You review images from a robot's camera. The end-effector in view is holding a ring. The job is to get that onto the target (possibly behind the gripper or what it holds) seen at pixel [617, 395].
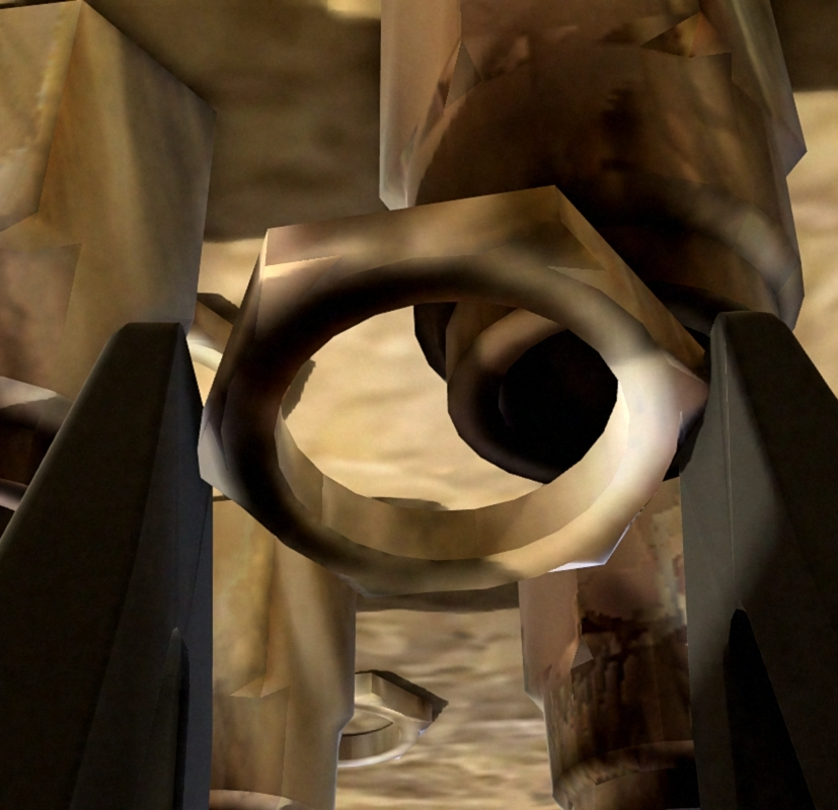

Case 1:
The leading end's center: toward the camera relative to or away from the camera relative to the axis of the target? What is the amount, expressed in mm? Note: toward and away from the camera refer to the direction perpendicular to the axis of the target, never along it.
toward, 7.0 mm
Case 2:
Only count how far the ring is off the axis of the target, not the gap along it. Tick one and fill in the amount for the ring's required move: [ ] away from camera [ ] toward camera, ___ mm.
Away from camera, 7.0 mm
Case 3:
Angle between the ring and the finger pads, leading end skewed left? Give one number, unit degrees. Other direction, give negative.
0
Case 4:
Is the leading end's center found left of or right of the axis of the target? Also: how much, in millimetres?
left, 9.8 mm
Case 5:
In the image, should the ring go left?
No
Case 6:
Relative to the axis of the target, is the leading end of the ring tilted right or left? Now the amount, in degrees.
left, 2°
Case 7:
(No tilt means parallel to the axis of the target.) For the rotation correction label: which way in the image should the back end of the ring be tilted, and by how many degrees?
Left, 2°
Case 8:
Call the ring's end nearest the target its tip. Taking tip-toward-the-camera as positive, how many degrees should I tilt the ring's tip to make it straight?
11 degrees
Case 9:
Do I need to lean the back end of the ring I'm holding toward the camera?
No.
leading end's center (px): [450, 392]
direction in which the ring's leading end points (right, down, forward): [-0.07, -0.67, 0.74]
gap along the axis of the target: 4.1 mm
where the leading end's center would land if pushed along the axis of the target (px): [448, 336]
